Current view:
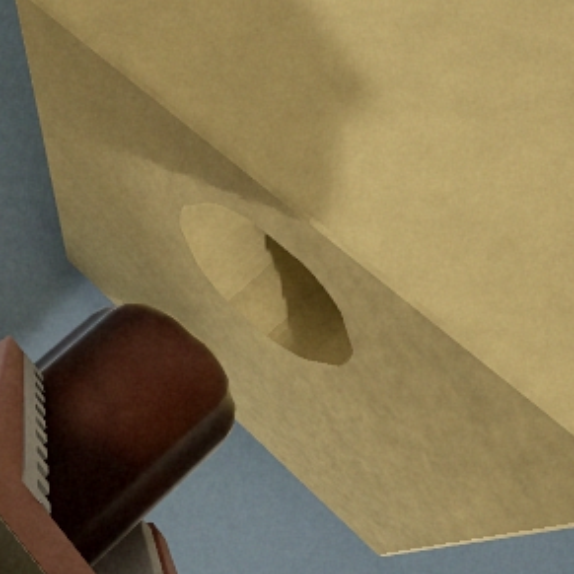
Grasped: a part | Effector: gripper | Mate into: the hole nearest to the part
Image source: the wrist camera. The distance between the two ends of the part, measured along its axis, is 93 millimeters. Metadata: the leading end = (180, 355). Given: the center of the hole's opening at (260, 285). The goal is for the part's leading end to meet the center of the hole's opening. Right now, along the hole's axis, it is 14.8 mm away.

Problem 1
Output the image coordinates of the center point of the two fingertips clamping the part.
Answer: (35, 477)
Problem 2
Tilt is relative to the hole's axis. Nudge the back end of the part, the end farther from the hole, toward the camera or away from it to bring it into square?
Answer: Away from it
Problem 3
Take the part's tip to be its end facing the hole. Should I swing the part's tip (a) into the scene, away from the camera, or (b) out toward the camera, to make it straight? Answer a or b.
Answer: b
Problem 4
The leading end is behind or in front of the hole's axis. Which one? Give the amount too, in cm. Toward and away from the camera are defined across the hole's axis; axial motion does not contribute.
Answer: Behind, 0.22 cm
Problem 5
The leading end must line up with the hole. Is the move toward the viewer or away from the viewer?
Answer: Toward
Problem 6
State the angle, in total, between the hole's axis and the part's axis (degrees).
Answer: 11 degrees
